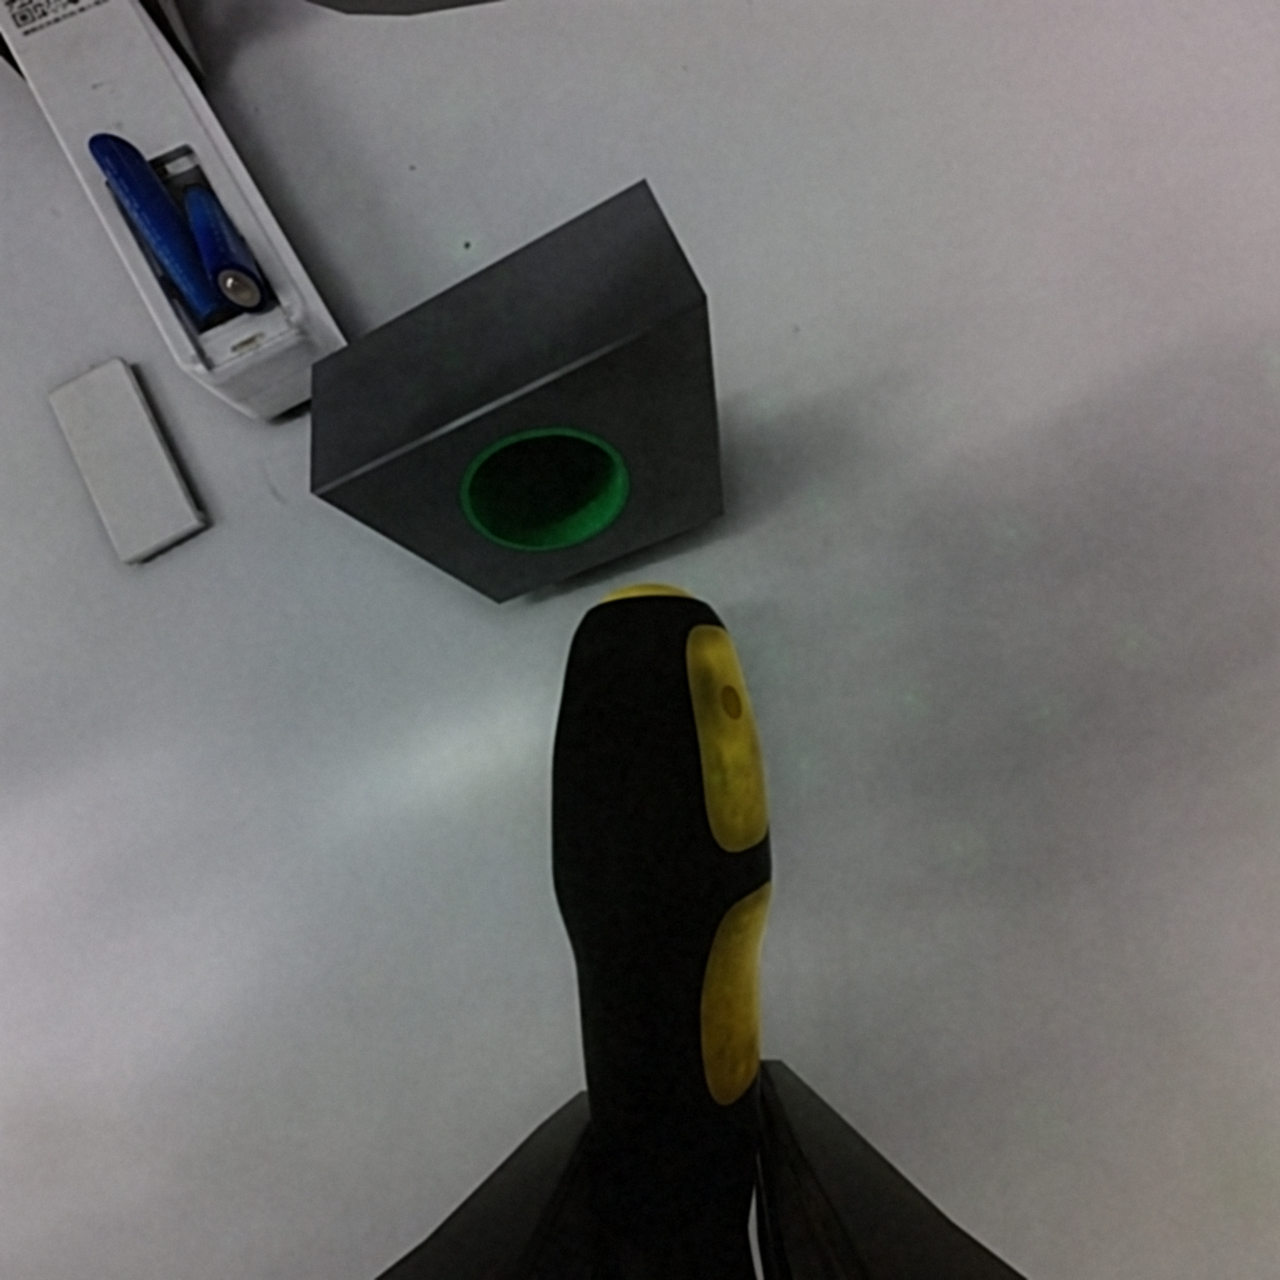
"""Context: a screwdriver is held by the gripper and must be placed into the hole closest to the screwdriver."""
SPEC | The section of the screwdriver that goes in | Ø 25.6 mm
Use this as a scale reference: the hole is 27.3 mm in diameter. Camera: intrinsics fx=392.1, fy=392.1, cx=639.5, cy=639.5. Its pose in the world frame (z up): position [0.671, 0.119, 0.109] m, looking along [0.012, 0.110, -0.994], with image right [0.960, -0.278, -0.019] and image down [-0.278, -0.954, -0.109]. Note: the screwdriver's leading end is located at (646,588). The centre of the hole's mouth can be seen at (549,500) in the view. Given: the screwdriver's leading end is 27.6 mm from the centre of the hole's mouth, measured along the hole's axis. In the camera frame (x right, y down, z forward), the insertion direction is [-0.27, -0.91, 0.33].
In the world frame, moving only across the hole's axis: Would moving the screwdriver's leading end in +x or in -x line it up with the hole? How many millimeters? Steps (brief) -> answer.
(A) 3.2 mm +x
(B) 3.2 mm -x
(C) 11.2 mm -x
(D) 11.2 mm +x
Move right ≈ -10.8 mm, along [1.00, -0.01, -0.04]
Move away from the camera ≈ 11.0 mm, along [-0.04, -0.22, -0.97]
x: -10.8 × 1.0 + 11.0 × -0.04 = -11.2 mm
=> C
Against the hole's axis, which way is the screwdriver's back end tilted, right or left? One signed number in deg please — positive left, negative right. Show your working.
Leading end at (646,588)
50 mm back along its center line: (669,1010)
If it were straight, that would be at (795,1060)
The difference has a component of 108.1 px left
At about 9.74 px/mm, that's 108.1 / 9.74 = 11.1 mm
Its back end leans asin(11.1 / 50) = 13° that way, so its leading end points right
=> 13
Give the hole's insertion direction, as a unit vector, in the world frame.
[0.00, 0.97, -0.22]
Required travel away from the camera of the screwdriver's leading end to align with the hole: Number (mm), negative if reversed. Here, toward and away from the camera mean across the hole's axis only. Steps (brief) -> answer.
Leading end at (646,588), hole at (549,500)
Gap along the axis ≈ 27.6 mm
Pushed straight in, it lands at (598,436)
Its miss has a component of 49.8 px toward the camera
Scale that way ≈ 4.53 px/mm
Offset = 49.8 / 4.53 = 11.0 mm
=> 11.0
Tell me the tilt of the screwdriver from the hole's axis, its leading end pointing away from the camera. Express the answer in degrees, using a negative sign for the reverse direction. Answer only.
-11
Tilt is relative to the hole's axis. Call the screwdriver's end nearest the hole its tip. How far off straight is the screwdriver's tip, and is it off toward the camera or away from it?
11°, toward the camera
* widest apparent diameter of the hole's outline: 154 px
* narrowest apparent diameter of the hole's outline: 109 px
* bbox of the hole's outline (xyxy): [468, 435, 621, 546]
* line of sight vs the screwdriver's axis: 74°
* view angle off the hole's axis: 49°
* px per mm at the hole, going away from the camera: 3.9
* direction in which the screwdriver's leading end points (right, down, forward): [-0.05, -0.99, 0.15]
